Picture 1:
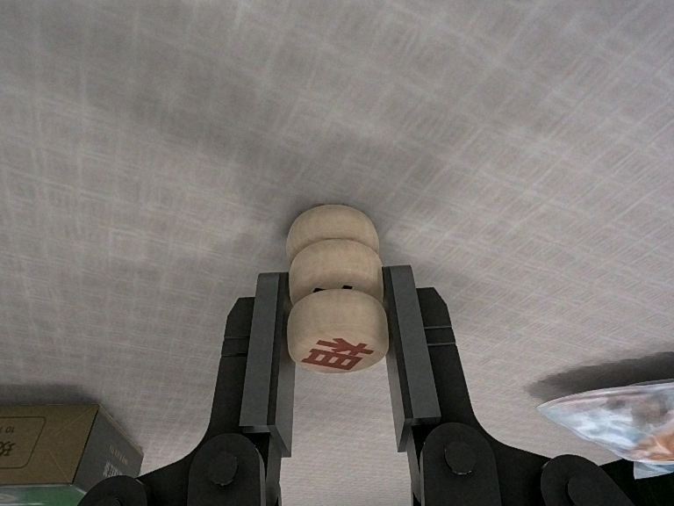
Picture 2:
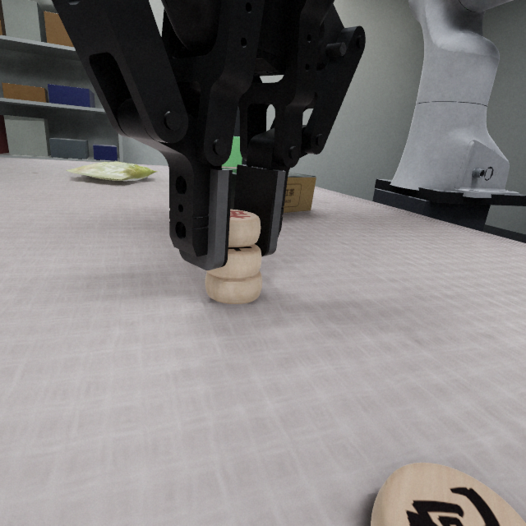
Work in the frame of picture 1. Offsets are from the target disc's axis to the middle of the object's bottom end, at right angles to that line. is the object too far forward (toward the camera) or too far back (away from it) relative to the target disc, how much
too far back, 2.5 mm
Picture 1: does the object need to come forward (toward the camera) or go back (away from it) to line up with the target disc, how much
forward, 2.5 mm
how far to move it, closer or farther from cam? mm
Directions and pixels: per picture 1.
closer, 2.5 mm
